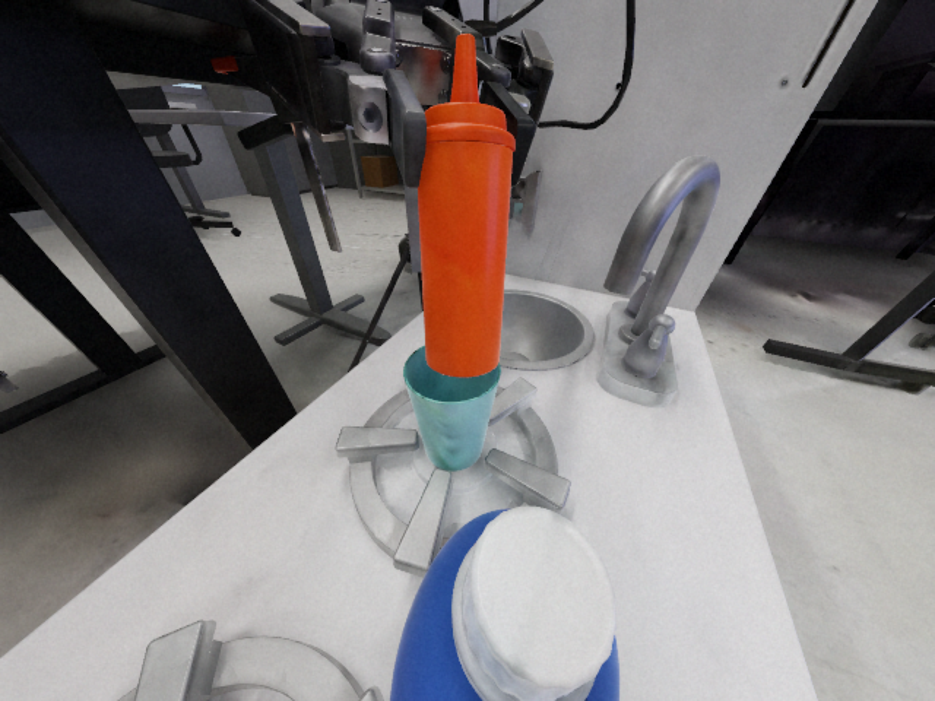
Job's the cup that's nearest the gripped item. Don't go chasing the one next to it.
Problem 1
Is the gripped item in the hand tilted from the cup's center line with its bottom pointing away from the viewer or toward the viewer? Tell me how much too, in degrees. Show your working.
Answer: If it were straight, the gripped item would be seen about 50° from end-on
It's seen about 62° from end-on
Its top leans 62 - 50 = 12° away from the viewer, so its bottom points toward the viewer
=> 12° toward
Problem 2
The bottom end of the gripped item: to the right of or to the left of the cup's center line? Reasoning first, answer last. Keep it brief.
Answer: Bottom at (462, 359), cup at (452, 367)
Gap along the axis ≈ 7.3 mm
Pushed straight in, it lands at (462, 370)
Its miss has a component of 10.2 px to the right
Scale that way ≈ 2.0 px/mm
Offset = 10.2 / 2.0 = 5.1 mm
=> Right
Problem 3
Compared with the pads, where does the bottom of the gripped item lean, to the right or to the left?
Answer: Left
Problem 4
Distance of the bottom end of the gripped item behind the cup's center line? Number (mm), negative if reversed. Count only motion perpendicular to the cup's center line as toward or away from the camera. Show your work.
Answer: Bottom at (462, 359), cup at (452, 367)
Gap along the axis ≈ 7.3 mm
Pushed straight in, it lands at (462, 370)
Its miss has a component of 3.6 px toward the viewer
Scale that way ≈ 1.33 px/mm
Offset = 3.6 / 1.33 = 2.7 mm
=> -2.7
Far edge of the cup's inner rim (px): (453, 340)
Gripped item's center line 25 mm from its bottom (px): (463, 309)
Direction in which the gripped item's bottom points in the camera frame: [-0.01, 0.90, 0.44]
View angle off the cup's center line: 49°
